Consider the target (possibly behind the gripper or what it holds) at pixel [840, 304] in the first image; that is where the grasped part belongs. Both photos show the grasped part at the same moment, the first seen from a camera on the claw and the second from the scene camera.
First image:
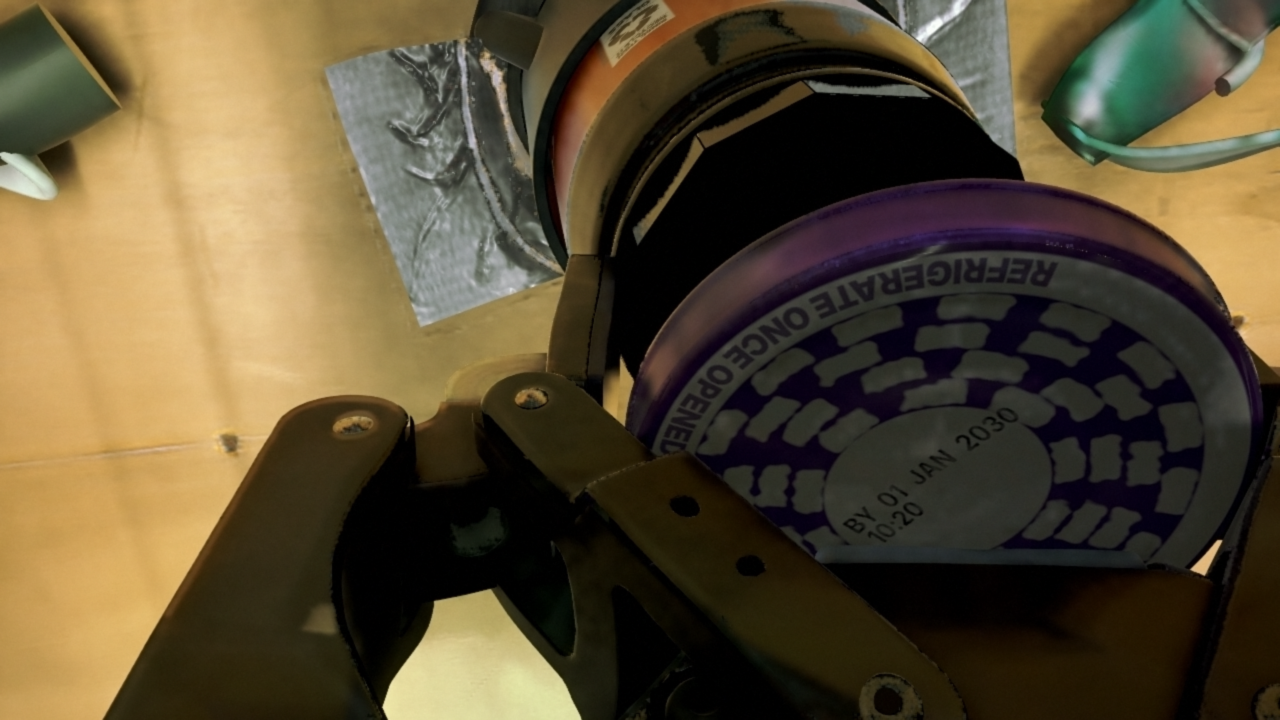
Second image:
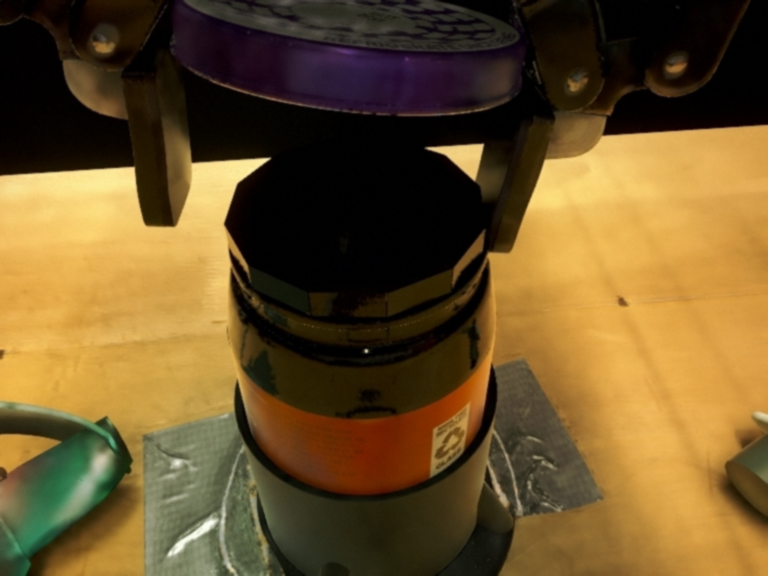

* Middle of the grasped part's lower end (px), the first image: (922, 438)
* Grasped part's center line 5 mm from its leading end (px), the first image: (930, 470)
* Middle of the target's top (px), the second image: (356, 203)
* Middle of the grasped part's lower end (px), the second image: (350, 60)
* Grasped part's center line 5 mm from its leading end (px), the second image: (352, 33)
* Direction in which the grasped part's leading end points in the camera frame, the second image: [-0.12, 0.84, 0.53]
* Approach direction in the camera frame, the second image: [0.01, 0.72, 0.70]
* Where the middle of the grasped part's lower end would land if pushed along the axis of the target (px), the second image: (356, 199)
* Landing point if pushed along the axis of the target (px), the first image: (838, 314)

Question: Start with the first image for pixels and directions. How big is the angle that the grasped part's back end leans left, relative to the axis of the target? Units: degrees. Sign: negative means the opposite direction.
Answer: 7.5

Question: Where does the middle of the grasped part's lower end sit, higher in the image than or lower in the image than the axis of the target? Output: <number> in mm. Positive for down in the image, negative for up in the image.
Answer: 1.6

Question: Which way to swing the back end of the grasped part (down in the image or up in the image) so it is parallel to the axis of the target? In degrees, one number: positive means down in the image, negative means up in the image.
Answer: -11.4

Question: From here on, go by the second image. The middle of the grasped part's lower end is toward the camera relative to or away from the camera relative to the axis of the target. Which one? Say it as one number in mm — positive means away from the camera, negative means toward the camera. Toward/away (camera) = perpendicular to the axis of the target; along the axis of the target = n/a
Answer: 1.6

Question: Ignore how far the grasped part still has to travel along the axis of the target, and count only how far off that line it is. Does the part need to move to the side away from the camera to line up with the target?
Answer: No
